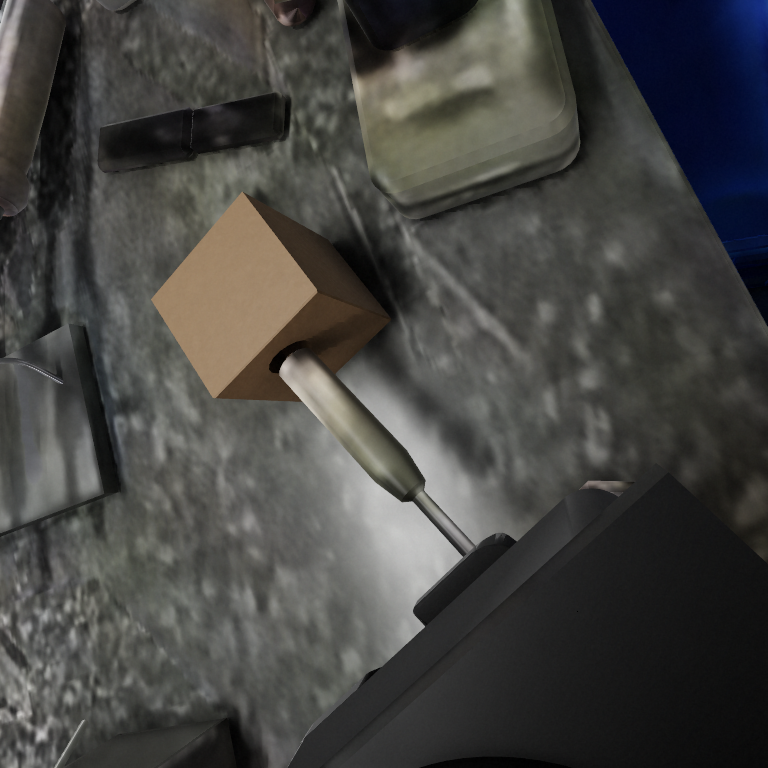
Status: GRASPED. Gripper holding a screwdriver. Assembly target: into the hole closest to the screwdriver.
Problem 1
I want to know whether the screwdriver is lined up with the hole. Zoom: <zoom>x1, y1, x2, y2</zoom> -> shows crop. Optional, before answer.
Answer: <zoom>210, 320, 380, 490</zoom>
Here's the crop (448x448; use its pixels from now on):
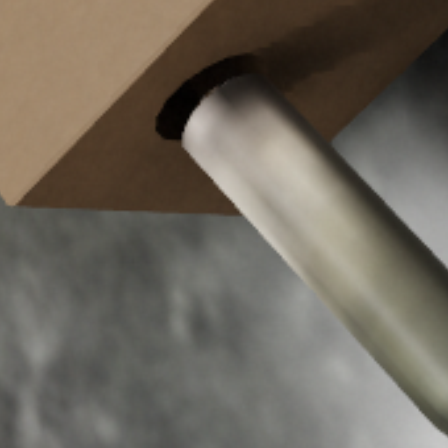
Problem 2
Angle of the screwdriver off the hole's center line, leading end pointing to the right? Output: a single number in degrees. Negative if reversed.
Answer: -7
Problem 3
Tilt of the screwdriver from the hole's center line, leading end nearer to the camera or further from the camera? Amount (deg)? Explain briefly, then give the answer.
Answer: If it were straight, the screwdriver would be seen about 65° from end-on
It's seen about 62° from end-on
Its back end leans 65 - 62 = 3° nearer to the camera, so its leading end points further from the camera
Final answer: 3° further
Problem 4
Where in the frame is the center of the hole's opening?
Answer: (212, 97)
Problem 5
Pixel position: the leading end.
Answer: (217, 104)
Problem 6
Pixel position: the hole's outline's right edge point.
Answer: (267, 60)
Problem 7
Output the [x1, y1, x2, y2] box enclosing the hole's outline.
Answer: [155, 52, 268, 140]
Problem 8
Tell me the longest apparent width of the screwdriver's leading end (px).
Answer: 96
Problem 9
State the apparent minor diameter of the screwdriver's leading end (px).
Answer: 46
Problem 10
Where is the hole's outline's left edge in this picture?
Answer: (157, 135)
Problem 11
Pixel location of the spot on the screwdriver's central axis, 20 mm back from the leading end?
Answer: (315, 209)
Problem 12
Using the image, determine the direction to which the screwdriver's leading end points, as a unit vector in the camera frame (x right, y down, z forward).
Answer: [-0.66, -0.67, 0.35]
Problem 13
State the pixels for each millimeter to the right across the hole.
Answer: 7.8
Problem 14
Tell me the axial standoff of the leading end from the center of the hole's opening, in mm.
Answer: 1.2
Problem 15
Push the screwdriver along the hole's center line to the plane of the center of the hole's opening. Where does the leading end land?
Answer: (213, 97)
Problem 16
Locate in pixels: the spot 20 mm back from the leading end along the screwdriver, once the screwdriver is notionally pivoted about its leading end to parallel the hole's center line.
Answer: (302, 224)
